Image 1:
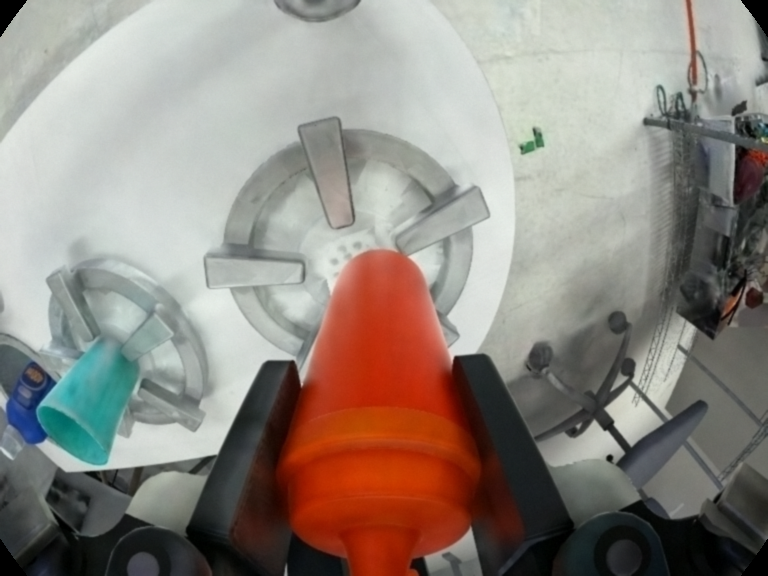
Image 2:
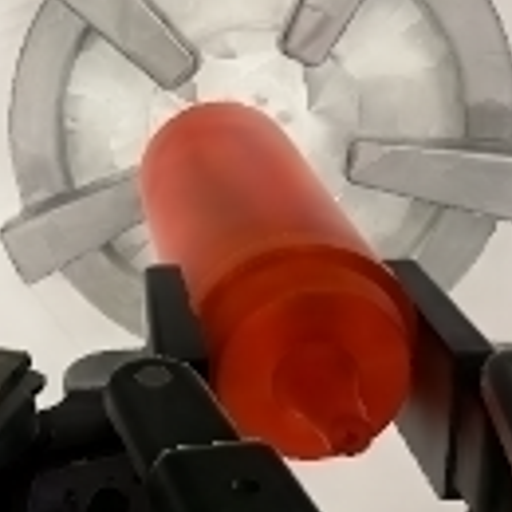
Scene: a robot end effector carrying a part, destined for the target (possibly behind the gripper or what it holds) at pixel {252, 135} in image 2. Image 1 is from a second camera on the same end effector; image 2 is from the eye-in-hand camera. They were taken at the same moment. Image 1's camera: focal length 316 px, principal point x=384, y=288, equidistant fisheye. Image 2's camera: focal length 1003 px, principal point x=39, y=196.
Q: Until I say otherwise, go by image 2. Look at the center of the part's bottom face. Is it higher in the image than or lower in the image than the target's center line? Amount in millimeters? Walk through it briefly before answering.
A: Leading end at x=217, y=176, target at x=252, y=135
Gap along the axis ≈ 36.7 mm
Pushed straight on, it lands at x=222, y=146
Its miss has a component of 12.3 px toward the bottom of the picture
Scale that way ≈ 3.76 px/mm
Offset = 12.3 / 3.76 = 3.3 mm
Answer: 3.3 mm lower

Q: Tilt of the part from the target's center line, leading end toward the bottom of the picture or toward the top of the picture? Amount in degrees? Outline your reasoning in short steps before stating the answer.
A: Leading end at x=217, y=176
50 mm back along its center line: x=257, y=253
If it were straight, that would be at x=207, y=234
The difference has a component of 18.3 px toward the bottom of the picture
At about 5.32 px/mm, that's 18.3 / 5.32 = 3.4 mm
Its tail end leans asin(3.4 / 50) = 4° that way, so its leading end points toward the top of the picture
Answer: 4° up

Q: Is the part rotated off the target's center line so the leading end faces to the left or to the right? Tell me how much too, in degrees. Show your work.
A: Leading end at x=217, y=176
50 mm back along its center line: x=257, y=253
If it were straight, that would be at x=207, y=234
The difference has a component of 50.2 px to the right
At about 5.63 px/mm, that's 50.2 / 5.63 = 8.9 mm
Its tail end leans asin(8.9 / 50) = 10° that way, so its leading end points to the left
Answer: 10° left

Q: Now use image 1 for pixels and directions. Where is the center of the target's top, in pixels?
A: x=352, y=265

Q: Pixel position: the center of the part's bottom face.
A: x=381, y=292

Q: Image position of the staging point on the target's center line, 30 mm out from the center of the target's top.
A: x=359, y=293

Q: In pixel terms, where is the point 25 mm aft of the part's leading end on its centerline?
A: x=381, y=323

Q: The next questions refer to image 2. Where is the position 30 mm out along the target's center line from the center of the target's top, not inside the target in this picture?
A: x=252, y=157

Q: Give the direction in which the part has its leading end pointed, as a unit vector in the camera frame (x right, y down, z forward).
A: [0.02, -0.30, 0.95]

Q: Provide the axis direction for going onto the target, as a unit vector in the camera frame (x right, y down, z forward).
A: [0.20, -0.23, 0.95]

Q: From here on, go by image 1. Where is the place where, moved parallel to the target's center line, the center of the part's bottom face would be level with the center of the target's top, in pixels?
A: x=367, y=257
